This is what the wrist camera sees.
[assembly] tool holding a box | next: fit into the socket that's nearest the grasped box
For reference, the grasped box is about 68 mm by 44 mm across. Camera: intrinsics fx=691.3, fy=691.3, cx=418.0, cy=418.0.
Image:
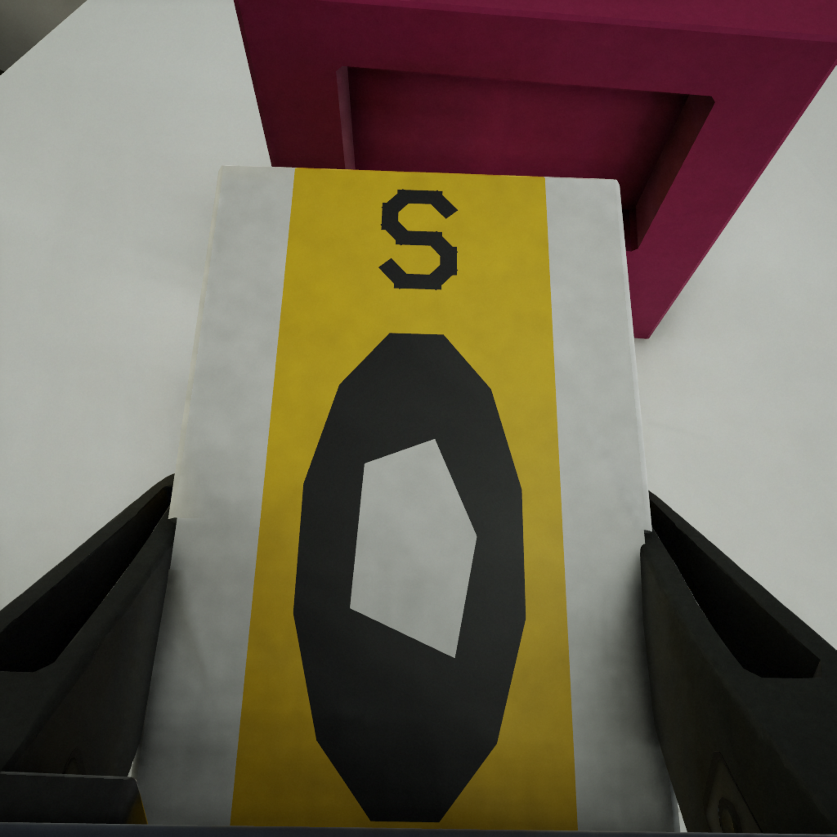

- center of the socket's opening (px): (507, 172)
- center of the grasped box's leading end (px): (417, 242)
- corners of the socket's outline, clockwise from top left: (335, 65), (718, 96), (636, 251), (350, 228)
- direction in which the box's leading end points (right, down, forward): [0.02, -0.94, 0.34]
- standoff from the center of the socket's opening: 24.1 mm
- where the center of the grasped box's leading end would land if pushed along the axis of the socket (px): (425, 149)
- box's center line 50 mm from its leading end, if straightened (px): (394, 483)

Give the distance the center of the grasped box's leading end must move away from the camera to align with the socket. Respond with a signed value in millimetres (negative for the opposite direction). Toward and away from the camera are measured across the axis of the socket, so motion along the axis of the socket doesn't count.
5.6

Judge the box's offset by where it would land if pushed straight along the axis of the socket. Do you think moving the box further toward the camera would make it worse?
Yes

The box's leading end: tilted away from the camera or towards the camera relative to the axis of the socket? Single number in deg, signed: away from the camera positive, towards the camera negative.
-3

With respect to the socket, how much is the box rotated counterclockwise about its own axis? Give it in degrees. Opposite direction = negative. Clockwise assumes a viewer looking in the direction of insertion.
0

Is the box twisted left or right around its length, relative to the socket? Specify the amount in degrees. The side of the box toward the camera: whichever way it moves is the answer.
0°

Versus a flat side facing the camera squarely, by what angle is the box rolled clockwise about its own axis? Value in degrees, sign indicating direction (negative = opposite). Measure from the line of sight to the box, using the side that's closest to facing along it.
1
